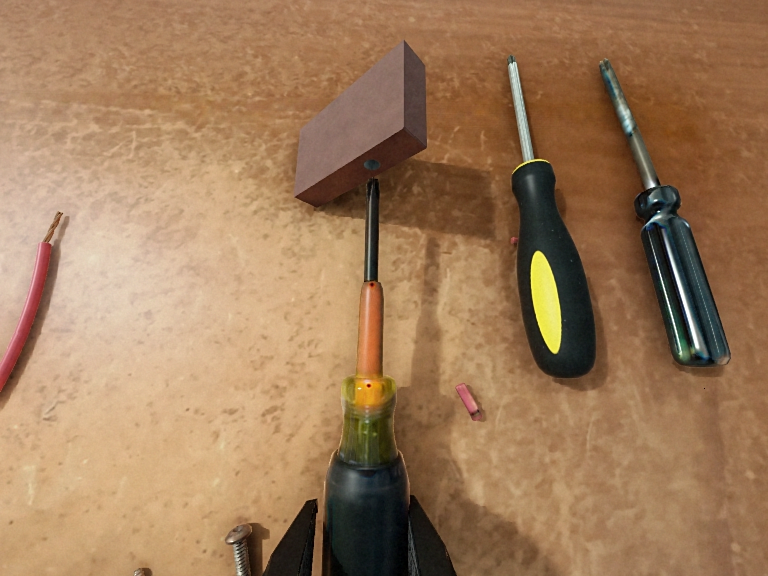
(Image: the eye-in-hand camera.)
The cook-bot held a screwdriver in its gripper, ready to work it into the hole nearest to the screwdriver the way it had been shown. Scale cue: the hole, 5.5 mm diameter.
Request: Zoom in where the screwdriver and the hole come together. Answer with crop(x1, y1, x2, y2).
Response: crop(310, 140, 440, 270)
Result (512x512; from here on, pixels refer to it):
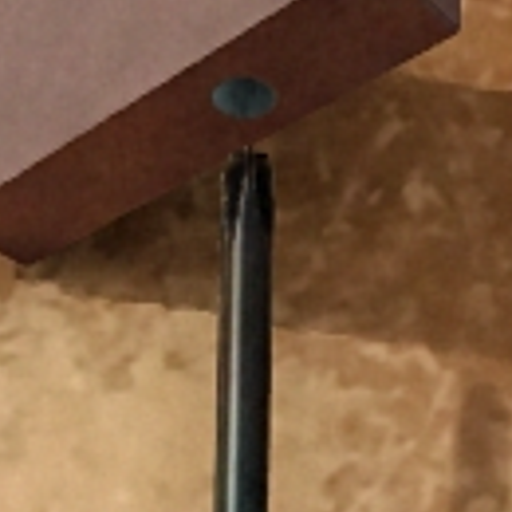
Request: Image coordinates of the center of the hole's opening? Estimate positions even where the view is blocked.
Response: (243, 98)
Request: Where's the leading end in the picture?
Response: (249, 152)
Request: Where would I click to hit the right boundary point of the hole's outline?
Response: (274, 99)
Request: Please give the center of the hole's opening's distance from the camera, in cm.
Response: 11.7 cm
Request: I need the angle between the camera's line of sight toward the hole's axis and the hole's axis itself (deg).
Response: 54
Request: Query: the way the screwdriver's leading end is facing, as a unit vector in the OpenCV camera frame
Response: [0.02, -0.99, 0.15]
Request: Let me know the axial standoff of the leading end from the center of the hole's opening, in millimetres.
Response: 4
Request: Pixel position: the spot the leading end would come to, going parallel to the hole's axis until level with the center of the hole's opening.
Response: (250, 113)
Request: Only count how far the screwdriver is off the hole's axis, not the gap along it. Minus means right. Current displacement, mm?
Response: -1 mm
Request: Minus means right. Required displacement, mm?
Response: 1 mm
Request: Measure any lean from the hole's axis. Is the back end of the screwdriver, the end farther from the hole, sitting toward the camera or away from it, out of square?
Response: Away from it
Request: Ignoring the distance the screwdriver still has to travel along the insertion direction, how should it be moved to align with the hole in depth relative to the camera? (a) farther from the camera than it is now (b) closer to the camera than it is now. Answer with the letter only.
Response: b
